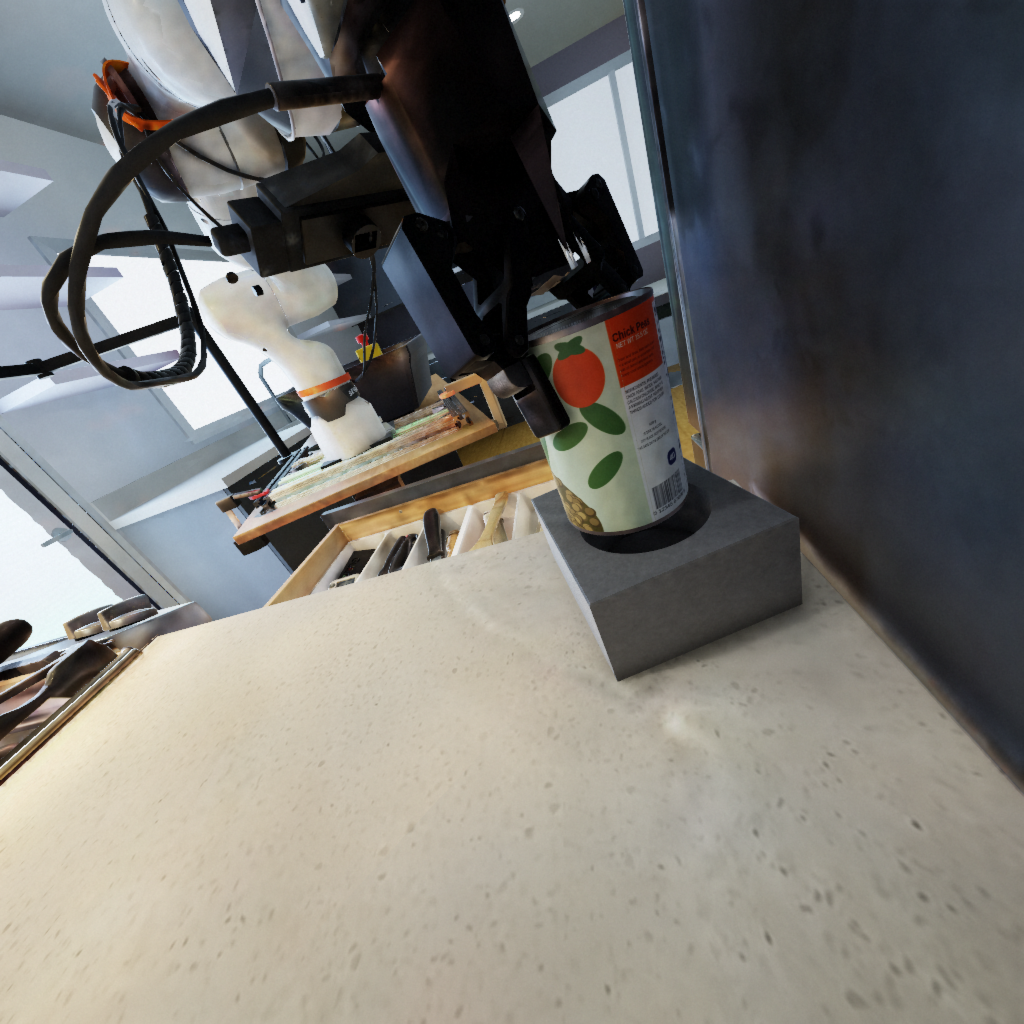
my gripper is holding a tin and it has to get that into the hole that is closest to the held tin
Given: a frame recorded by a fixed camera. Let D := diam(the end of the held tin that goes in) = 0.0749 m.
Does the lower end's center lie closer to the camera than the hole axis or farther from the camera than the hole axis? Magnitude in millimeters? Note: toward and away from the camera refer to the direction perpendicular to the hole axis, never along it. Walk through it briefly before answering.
Lower end at (624, 500), hole at (641, 513)
Gap along the axis ≈ 2.9 mm
Pushed straight in, it lands at (625, 504)
Its miss has a component of 12.3 px farther from the camera
Scale that way ≈ 0.85 px/mm
Offset = 12.3 / 0.85 = 14.5 mm
Final answer: Farther, 14.5 mm

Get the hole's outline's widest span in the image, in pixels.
135 px

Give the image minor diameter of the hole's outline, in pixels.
69 px

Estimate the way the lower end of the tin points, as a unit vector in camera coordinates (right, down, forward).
[0.35, 0.82, 0.45]

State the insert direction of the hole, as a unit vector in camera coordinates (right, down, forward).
[0.36, 0.82, 0.45]
